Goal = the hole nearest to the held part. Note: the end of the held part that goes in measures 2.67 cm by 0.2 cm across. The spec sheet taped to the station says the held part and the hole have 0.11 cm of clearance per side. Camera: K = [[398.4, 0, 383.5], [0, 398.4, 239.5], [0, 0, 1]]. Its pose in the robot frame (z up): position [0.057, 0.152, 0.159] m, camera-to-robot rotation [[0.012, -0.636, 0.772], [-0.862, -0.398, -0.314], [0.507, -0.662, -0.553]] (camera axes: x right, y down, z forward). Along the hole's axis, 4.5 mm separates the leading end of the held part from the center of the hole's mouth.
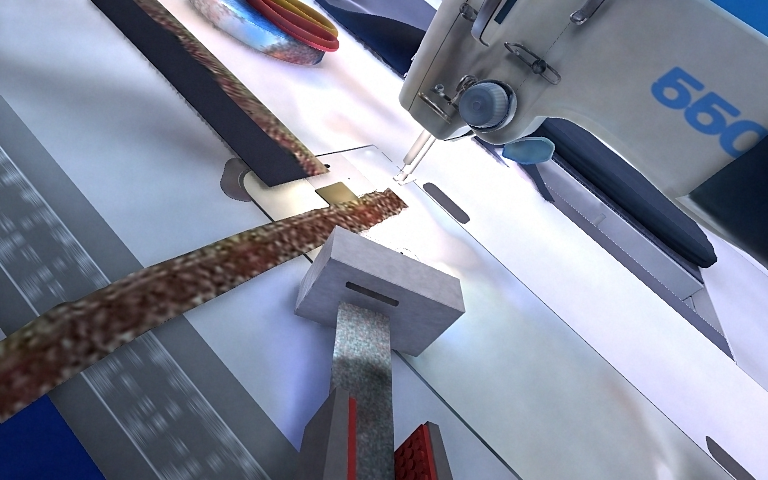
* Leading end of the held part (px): (364, 309)
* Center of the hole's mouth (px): (372, 294)
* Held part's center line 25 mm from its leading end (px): (363, 351)
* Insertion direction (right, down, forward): [0.01, -0.64, 0.77]
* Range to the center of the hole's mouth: 19.3 cm
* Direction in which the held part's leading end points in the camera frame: [-0.01, -0.59, 0.81]
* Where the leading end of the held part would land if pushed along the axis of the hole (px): (365, 301)
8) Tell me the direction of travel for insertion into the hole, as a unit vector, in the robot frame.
[1.00, 0.00, 0.00]
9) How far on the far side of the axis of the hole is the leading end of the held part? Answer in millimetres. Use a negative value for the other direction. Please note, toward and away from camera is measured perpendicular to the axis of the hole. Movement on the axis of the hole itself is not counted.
5.6
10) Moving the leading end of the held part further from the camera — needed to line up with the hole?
No
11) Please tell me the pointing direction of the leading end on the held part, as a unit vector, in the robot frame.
[1.00, -0.01, -0.06]
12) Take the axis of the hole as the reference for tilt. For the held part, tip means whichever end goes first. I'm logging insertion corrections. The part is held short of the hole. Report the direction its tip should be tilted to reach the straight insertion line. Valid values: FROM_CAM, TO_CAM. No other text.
TO_CAM
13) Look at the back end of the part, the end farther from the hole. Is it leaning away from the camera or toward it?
Toward it
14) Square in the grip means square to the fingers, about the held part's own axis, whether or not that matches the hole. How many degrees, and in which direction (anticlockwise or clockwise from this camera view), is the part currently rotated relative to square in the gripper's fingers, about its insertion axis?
6°, anticlockwise
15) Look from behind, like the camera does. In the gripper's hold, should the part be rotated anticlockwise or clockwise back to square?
It should be rotated clockwise by 6 degrees.
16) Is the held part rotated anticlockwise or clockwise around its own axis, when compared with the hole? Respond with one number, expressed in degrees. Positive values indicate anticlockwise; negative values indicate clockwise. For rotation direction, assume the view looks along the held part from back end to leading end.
4
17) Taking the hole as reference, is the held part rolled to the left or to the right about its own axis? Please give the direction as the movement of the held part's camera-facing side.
Left
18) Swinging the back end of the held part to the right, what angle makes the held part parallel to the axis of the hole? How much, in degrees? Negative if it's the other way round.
-1
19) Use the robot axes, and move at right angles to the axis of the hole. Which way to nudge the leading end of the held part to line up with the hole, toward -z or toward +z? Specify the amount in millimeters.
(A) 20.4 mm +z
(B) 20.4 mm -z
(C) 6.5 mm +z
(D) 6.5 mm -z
C
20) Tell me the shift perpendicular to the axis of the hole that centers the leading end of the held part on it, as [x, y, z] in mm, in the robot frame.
[0.0, -0.5, 6.5]
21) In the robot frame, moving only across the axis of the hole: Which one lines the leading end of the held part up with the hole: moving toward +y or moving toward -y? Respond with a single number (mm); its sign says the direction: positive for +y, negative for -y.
-0.5
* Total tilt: 4°
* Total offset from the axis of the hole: 6.6 mm
